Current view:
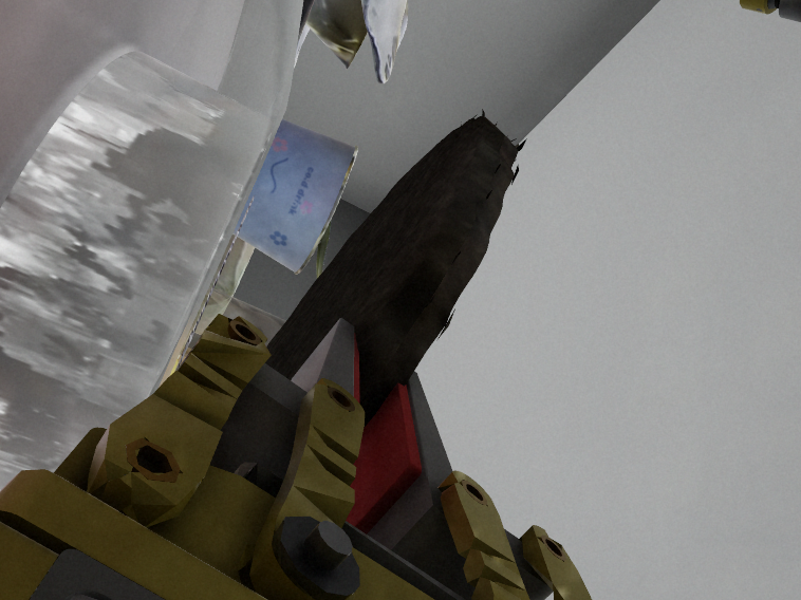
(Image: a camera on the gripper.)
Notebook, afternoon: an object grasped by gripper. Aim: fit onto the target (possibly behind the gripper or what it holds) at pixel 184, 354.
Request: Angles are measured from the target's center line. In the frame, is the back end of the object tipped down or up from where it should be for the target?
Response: down

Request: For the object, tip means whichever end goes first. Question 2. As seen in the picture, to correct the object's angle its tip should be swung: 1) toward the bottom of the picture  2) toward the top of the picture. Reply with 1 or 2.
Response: 1

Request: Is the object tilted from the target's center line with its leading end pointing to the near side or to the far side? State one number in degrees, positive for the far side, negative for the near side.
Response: 0

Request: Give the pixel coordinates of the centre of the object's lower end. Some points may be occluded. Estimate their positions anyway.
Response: x=300, y=333

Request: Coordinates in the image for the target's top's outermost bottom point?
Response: x=112, y=516

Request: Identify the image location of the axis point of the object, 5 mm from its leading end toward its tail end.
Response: x=311, y=340

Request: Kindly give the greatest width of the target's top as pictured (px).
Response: 358 px

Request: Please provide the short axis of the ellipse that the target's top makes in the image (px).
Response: 1 px

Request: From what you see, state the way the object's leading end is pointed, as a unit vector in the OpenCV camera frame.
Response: [-0.79, -0.58, -0.22]

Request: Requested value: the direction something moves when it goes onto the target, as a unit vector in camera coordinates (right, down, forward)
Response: [-0.88, -0.39, -0.25]

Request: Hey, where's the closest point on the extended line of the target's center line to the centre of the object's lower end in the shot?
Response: x=272, y=389

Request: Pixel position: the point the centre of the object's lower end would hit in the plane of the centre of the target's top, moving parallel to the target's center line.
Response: x=211, y=294
